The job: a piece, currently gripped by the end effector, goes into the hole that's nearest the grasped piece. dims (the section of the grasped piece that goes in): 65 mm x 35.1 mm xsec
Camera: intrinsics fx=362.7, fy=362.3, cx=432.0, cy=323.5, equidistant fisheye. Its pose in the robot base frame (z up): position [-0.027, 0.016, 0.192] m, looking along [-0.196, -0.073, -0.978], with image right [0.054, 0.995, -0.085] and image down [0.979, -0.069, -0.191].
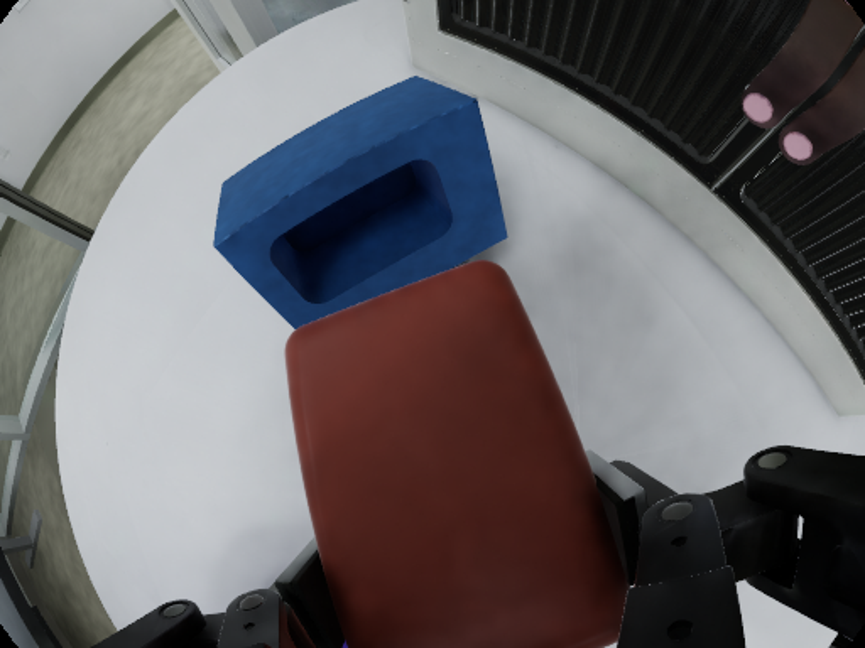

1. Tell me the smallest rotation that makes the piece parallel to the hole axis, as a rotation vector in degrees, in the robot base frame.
[0, -10, 10]
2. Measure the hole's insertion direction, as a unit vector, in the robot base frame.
[-0.81, -0.40, -0.43]
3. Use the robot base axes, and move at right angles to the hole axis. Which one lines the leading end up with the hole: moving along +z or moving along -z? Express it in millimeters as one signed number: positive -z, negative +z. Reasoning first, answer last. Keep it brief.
Move right ≈ 2.5 mm, along [-0.43, 0.90, -0.04]
Move to the far side ≈ -1.6 mm, along [0.40, 0.15, -0.90]
z: 2.5 × -0.04 + -1.6 × -0.9 = 1.3 mm
So: -1.3
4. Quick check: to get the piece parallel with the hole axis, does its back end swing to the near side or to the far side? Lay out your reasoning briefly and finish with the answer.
If it were straight, the piece would be seen about 49° from end-on
It's seen about 59° from end-on
Its back end leans 59 - 49 = 10° to the far side, so its leading end points to the near side
So: near side
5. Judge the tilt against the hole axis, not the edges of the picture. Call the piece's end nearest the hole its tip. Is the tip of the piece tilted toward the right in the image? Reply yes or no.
yes
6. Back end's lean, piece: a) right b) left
b
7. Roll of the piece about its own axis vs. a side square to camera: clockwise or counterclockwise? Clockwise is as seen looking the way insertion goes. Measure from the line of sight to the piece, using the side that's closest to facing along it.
counterclockwise
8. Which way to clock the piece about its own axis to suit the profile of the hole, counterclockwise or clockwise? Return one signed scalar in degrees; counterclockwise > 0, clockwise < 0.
1
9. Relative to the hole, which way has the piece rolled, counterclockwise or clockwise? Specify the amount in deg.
1° clockwise
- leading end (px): [397, 313]
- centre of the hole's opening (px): [365, 235]
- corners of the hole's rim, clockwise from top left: [259, 249], [430, 151], [457, 228], [314, 310]
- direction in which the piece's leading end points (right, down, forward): [-0.27, -0.84, 0.46]
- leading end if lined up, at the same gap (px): [403, 306]
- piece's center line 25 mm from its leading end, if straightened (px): [432, 379]
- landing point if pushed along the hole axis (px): [361, 242]
